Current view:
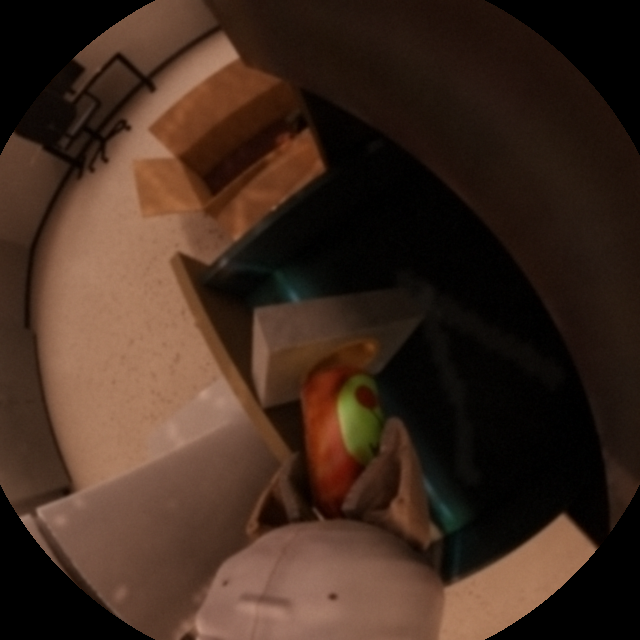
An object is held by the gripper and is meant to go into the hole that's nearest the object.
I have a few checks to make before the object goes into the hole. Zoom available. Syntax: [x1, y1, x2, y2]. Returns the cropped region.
[250, 280, 480, 510]
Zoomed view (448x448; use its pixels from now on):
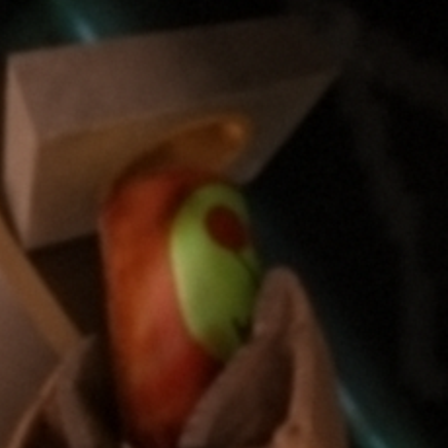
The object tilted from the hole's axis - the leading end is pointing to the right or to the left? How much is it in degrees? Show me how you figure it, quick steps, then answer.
Leading end at x=168, y=195
50 mm back along its center line: x=187, y=295
If it were straight, that would be at x=216, y=291
The difference has a component of 26.5 px to the left
At about 2.38 px/mm, that's 26.5 / 2.38 = 11.1 mm
Its back end leans asin(11.1 / 50) = 13° that way, so its leading end points to the right
So: right, 13°
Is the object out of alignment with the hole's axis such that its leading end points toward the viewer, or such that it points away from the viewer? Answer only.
away
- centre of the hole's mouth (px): x=178, y=166
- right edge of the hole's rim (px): x=242, y=133
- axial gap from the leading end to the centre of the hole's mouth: 8.5 mm
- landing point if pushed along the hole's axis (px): x=160, y=179
